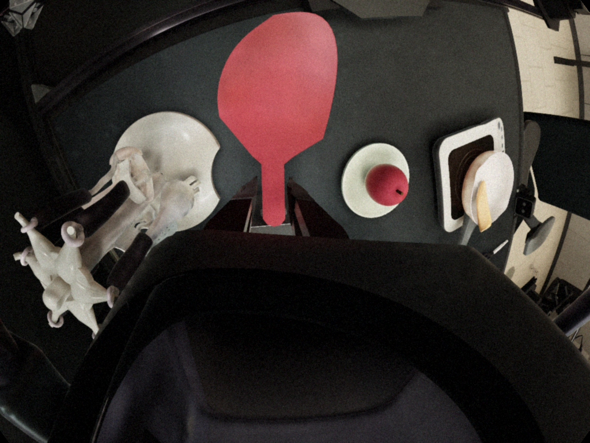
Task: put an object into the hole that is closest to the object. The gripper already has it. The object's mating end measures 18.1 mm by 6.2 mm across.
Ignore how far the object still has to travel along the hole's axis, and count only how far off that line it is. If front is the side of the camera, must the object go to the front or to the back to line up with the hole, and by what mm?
To the back, 14.3 mm.
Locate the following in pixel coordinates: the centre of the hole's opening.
(273, 211)
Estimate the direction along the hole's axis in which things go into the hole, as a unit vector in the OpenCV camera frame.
[-0.08, 0.63, 0.77]
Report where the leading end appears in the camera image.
(273, 223)
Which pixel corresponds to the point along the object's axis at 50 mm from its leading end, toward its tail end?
(275, 181)
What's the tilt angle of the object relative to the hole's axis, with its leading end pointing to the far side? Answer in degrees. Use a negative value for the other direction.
4
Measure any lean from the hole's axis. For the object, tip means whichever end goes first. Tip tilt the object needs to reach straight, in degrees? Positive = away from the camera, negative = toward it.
-4°
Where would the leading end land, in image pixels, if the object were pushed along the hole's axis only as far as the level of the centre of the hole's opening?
(273, 224)
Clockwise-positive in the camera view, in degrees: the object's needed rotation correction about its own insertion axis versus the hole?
-9°
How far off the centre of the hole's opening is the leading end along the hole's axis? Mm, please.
1.6 mm
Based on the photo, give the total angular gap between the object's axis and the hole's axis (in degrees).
4°
